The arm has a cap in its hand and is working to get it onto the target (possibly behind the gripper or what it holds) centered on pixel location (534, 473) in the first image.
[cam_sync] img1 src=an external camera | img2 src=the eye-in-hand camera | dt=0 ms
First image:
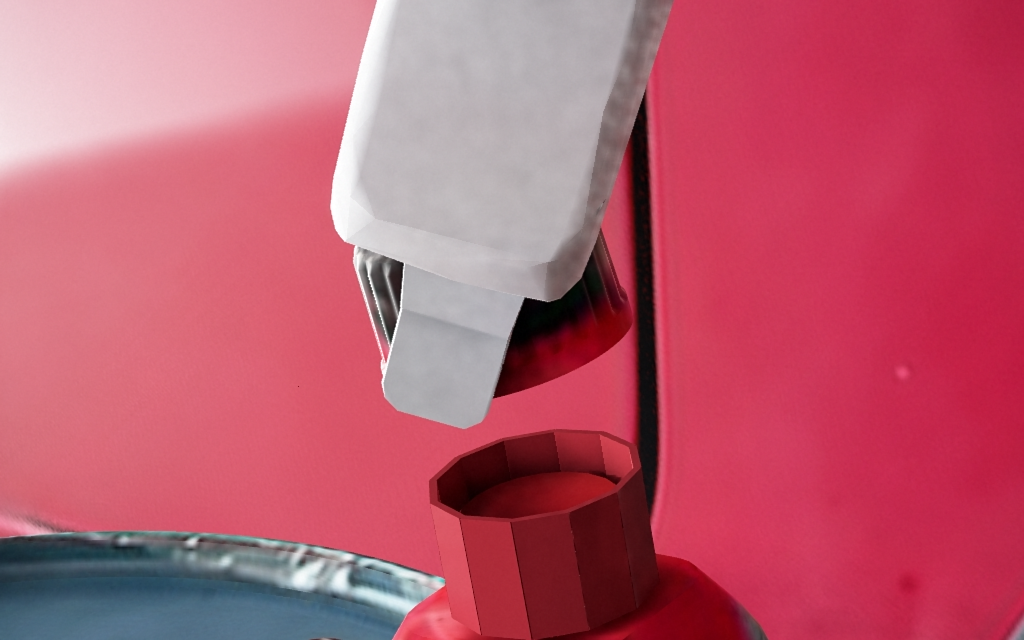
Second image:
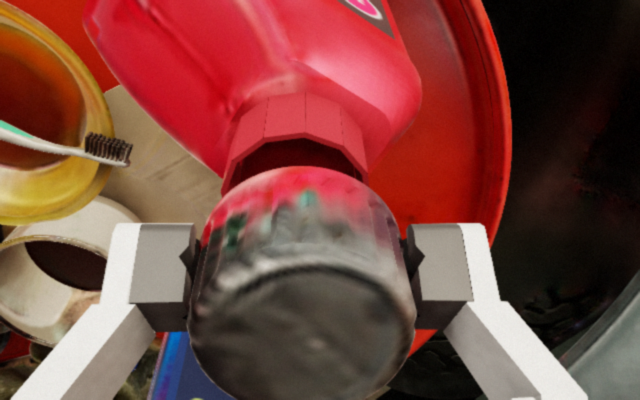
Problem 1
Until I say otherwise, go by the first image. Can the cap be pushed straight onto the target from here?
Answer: No. Swing the cap's back end 7° to the right and 2° nearer to the camera, pivoting on its leading end. Move the cap 1.6 mm nearer to the camera. Then guide it straight on.

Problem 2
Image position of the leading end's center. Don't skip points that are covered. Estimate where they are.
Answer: [510, 350]

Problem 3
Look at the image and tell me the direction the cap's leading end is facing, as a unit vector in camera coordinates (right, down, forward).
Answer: [0.28, 0.91, 0.30]

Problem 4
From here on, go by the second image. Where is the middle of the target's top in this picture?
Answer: [296, 198]

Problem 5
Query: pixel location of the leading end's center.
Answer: [301, 257]

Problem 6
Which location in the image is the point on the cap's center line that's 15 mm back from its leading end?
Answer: [302, 300]

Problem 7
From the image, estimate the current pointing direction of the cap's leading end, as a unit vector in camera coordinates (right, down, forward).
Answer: [-0.04, -0.48, 0.88]

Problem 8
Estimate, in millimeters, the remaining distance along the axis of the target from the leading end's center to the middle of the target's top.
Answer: 23.1 mm

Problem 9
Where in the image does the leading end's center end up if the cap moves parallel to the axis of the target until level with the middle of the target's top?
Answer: [302, 196]

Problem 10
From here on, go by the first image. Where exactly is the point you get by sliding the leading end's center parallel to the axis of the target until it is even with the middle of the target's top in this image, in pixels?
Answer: [531, 470]

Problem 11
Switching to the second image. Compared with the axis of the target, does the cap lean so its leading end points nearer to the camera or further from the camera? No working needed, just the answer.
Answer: Further

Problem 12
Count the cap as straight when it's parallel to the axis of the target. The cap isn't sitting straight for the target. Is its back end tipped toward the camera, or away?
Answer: Toward
